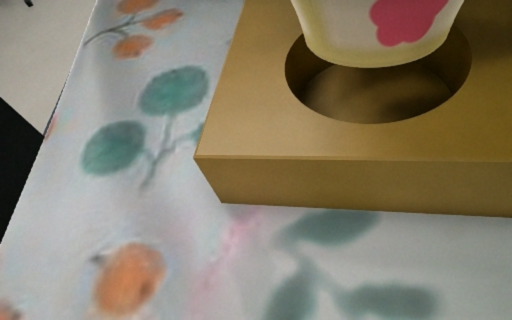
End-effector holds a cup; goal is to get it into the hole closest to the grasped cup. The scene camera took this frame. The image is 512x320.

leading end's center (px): x=372, y=34
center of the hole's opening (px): x=371, y=56
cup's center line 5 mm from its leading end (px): x=373, y=18
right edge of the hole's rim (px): x=471, y=51
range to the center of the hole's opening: 12.4 cm
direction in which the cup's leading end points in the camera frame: [0.16, 0.73, 0.67]
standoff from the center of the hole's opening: 0.007 m
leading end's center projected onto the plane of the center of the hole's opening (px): x=372, y=53
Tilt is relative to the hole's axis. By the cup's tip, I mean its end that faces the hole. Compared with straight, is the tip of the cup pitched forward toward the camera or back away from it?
The tip is pitched forward toward the camera.
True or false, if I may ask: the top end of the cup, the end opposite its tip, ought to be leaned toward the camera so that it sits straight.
True
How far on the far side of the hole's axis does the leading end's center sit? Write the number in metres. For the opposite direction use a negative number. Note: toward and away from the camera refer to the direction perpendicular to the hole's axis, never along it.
0.001
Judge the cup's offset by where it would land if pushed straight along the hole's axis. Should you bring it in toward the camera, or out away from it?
In toward the camera
